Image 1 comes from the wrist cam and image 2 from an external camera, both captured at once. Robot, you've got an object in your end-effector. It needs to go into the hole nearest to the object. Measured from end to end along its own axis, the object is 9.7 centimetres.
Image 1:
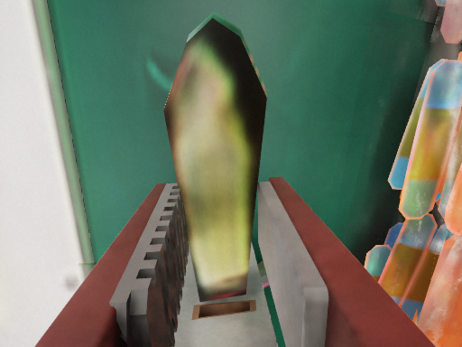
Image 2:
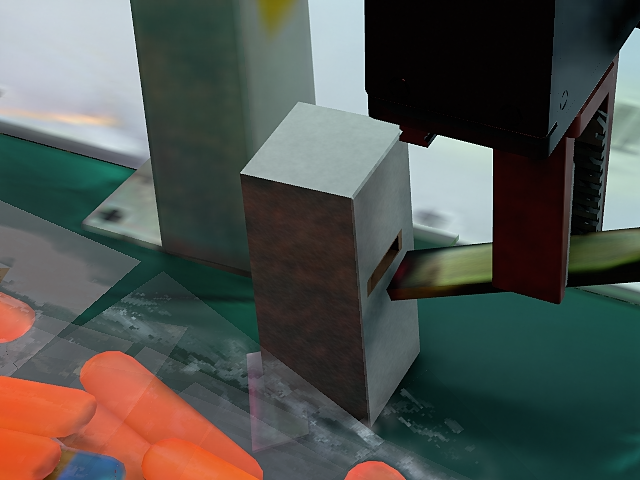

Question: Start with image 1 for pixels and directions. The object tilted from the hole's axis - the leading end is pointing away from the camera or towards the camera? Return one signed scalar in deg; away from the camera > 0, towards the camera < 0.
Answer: 21.1
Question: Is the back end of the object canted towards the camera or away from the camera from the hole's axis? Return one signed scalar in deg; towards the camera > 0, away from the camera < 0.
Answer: 21.1
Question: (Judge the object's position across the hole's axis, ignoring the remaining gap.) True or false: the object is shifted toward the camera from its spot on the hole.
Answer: False
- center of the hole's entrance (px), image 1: (224, 309)
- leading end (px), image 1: (223, 294)
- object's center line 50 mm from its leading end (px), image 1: (218, 208)
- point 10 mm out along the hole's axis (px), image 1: (223, 288)
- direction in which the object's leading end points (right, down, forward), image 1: [0.01, 0.74, 0.67]
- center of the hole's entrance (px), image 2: (384, 262)
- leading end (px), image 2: (397, 275)
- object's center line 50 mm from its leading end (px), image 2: (553, 260)
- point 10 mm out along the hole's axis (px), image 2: (417, 270)
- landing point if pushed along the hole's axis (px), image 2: (385, 273)
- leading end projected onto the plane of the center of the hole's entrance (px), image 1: (223, 301)
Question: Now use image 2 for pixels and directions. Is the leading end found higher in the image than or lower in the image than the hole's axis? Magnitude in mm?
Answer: lower, 2.8 mm
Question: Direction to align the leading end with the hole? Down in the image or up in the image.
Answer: up
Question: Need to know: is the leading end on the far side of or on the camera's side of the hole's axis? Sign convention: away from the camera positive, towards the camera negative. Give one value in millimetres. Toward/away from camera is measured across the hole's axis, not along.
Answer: 2.7
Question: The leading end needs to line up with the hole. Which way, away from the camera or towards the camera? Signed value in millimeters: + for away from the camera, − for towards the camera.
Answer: -2.7
